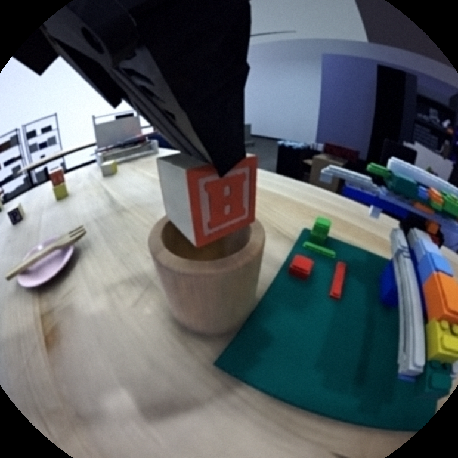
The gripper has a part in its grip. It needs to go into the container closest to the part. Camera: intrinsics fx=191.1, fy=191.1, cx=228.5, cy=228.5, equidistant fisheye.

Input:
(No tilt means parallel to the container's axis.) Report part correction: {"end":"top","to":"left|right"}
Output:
{"end":"top","to":"right"}
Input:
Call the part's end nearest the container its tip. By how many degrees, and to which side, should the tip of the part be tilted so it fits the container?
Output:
1.9° to the left
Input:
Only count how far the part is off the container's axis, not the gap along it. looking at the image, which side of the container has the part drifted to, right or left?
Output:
right
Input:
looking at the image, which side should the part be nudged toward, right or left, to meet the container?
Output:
left
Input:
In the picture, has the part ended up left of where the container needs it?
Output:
No
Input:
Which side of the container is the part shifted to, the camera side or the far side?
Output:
The camera side, 4 mm.
